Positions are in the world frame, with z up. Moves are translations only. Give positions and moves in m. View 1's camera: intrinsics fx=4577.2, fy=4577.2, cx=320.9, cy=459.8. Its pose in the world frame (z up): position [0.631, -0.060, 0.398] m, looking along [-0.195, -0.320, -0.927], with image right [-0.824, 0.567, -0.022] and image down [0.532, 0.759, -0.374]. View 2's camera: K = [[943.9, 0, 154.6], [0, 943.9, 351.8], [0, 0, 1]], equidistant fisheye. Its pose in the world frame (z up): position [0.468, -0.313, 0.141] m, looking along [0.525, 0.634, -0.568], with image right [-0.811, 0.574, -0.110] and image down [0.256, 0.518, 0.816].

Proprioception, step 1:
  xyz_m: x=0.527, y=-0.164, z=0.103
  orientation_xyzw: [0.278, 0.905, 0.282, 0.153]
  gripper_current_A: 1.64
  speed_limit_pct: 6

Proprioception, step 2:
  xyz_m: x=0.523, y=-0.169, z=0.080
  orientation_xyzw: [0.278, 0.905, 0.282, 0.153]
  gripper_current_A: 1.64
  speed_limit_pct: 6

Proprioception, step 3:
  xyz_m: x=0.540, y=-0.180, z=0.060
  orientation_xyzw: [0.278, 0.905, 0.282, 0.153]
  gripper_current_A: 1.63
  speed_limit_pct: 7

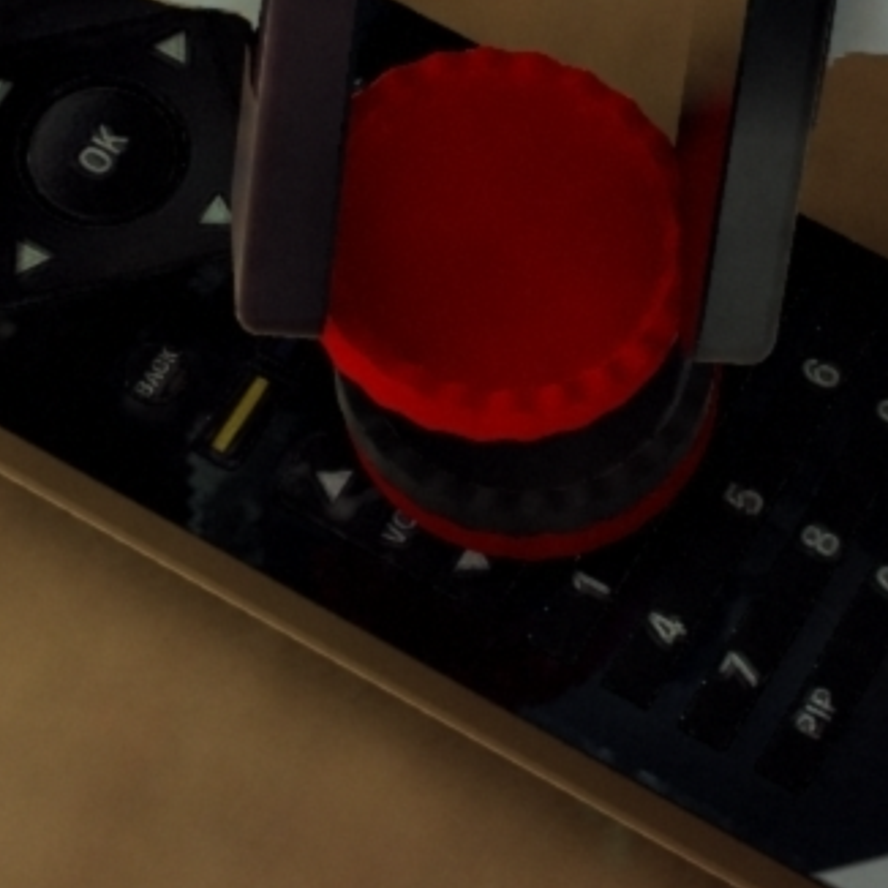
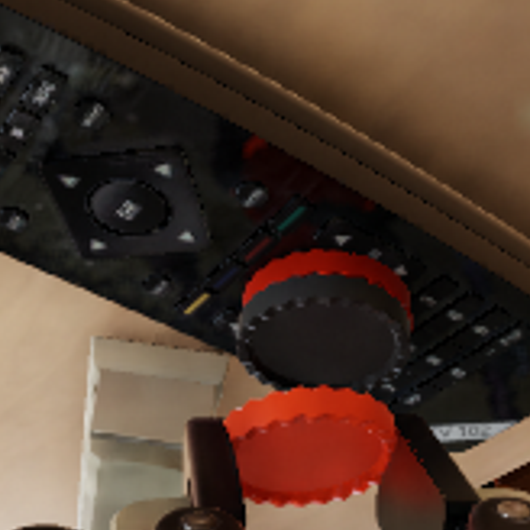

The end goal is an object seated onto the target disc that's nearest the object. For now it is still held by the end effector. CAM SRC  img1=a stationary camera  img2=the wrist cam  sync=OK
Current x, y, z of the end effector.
x=0.540, y=-0.180, z=0.060
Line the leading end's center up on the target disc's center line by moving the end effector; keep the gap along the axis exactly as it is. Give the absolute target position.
x=0.537, y=-0.179, z=0.060
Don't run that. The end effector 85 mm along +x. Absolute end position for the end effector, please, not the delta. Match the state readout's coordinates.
x=0.625, y=-0.180, z=0.060
